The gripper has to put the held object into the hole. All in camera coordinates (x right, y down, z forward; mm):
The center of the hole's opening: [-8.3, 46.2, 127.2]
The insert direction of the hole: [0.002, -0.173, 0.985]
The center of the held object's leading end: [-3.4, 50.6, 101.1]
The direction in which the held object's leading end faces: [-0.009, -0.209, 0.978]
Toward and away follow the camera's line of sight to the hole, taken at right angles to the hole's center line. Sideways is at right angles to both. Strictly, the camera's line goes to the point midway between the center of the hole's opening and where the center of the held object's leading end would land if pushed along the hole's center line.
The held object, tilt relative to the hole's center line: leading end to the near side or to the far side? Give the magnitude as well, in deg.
near side, 2.0°

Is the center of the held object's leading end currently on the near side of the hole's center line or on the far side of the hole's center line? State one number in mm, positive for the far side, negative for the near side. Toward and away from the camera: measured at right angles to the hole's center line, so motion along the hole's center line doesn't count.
-0.6

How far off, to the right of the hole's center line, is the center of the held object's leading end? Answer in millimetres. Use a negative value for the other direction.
4.9

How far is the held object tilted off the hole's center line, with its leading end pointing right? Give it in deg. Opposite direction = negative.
-0.8
